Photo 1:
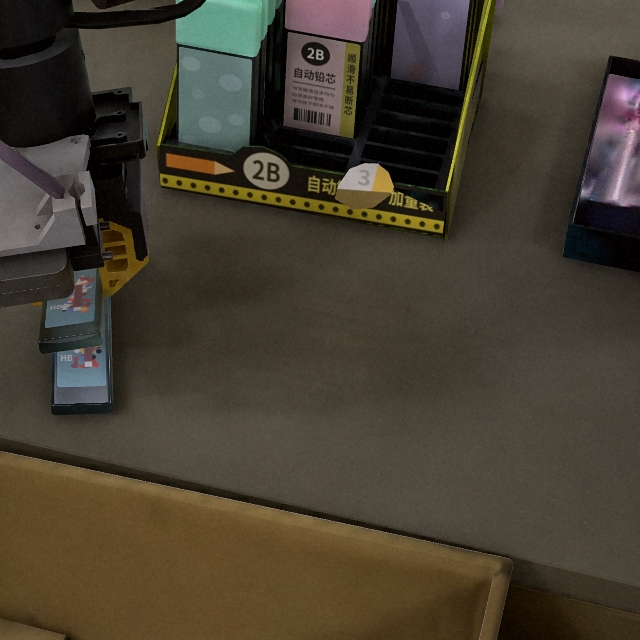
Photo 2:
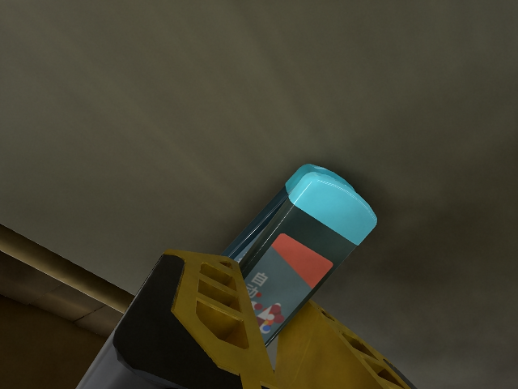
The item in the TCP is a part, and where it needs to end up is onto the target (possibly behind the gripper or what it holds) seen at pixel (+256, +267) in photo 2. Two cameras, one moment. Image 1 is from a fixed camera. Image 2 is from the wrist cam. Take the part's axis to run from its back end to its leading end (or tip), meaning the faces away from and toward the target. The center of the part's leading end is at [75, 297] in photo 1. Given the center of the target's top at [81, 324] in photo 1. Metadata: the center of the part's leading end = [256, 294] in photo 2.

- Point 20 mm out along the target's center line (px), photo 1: [79, 296]
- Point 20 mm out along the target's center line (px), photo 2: [257, 308]
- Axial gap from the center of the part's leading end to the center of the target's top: 16.2 mm
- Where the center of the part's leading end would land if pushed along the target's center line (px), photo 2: [255, 262]
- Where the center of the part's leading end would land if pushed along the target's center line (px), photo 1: [76, 320]

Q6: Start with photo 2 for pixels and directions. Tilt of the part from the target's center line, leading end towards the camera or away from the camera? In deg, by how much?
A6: 18° away

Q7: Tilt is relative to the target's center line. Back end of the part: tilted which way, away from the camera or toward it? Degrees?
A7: Toward the camera, 18°

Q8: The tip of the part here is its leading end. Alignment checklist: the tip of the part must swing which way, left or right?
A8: right

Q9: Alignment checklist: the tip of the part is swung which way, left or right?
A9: left

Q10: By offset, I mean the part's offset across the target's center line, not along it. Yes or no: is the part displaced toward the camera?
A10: Yes
